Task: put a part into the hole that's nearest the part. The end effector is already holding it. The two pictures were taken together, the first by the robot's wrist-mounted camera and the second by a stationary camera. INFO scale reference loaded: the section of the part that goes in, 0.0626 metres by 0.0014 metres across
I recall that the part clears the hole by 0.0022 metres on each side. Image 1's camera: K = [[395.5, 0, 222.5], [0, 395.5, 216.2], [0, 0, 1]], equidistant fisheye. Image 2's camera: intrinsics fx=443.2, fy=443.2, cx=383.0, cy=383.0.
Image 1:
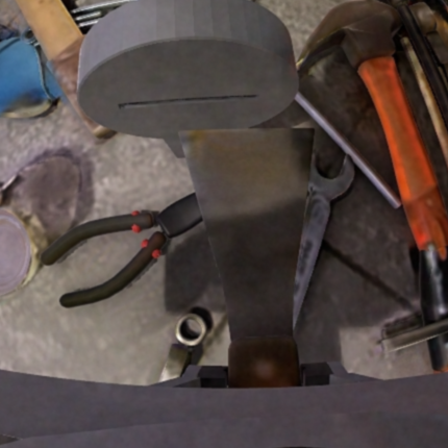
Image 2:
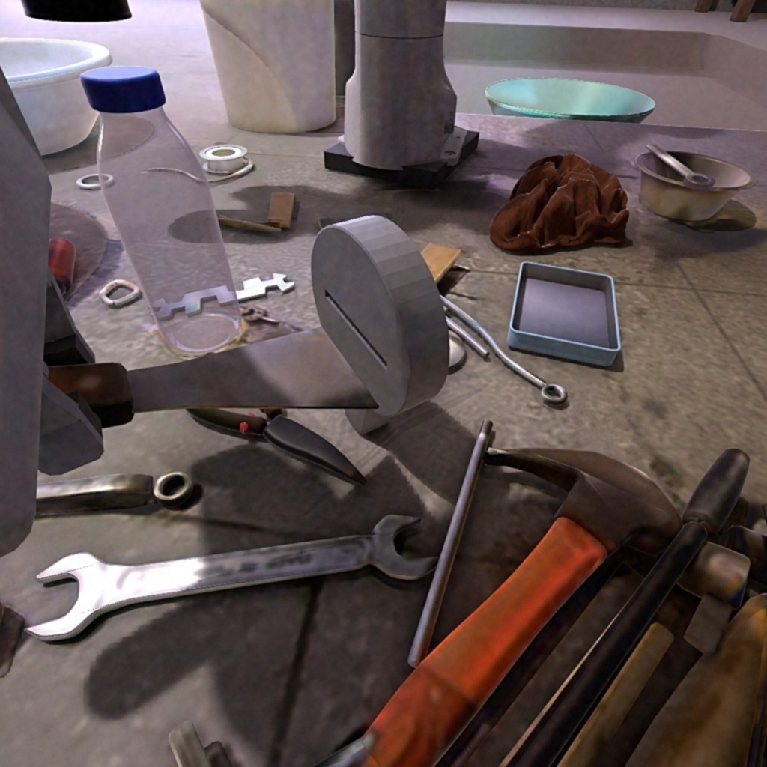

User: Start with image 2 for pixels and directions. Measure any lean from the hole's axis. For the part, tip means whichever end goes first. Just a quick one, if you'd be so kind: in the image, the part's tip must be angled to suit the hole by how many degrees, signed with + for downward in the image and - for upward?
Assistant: -13°

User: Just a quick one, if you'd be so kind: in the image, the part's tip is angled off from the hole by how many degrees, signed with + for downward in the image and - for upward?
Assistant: +13°

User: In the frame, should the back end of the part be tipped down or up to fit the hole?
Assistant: down

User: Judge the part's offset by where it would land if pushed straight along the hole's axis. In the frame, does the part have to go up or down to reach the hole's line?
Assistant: It has to go up in the frame.

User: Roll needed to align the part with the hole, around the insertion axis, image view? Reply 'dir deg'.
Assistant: cw 3

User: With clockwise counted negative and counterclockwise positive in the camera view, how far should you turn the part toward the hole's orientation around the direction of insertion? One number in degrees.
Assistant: -3°

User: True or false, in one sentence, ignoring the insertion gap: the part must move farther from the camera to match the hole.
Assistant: True, it must move farther from the camera.

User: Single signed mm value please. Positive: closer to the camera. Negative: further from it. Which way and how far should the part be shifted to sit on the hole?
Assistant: -20.1

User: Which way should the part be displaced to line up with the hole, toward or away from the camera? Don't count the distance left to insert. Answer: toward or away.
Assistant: away

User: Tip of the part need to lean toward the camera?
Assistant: Yes

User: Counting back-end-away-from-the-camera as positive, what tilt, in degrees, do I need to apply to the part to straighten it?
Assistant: 9 degrees
